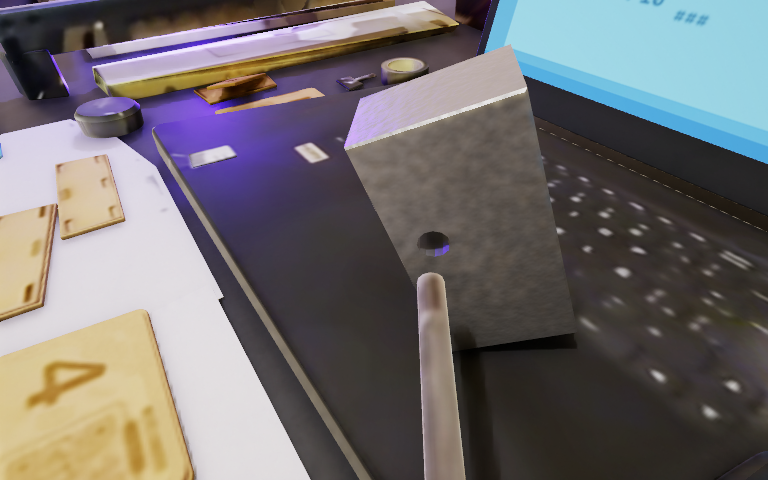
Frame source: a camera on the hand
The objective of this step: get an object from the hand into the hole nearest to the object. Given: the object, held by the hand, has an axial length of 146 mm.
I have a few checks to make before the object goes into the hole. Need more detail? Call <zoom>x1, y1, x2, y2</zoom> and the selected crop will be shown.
<zoom>330, 180, 520, 370</zoom>
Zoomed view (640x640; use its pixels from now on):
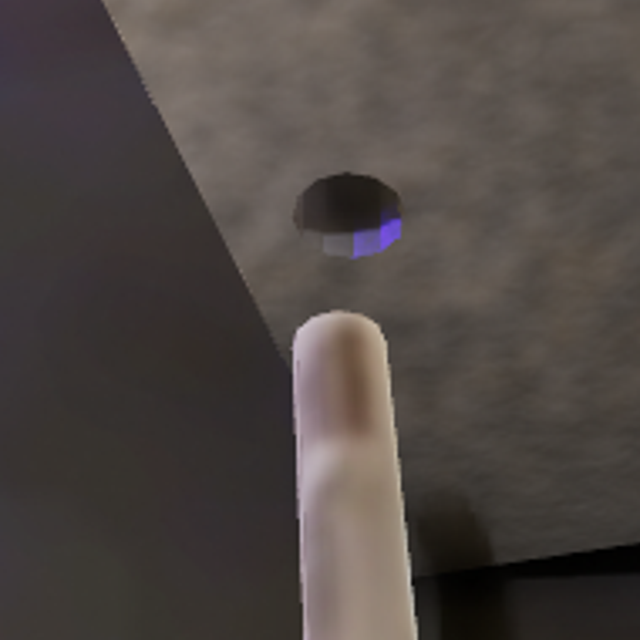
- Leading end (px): (338, 344)
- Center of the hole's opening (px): (349, 216)
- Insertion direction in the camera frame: [0.10, -0.65, 0.76]
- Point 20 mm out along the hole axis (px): (346, 371)
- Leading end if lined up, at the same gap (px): (346, 344)
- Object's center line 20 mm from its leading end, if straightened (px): (334, 533)
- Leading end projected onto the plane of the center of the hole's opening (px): (341, 216)
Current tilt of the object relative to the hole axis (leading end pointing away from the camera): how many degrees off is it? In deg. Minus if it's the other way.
0
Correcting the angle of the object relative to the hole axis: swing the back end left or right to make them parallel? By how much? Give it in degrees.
Left, 4°
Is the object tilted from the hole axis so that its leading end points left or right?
Left
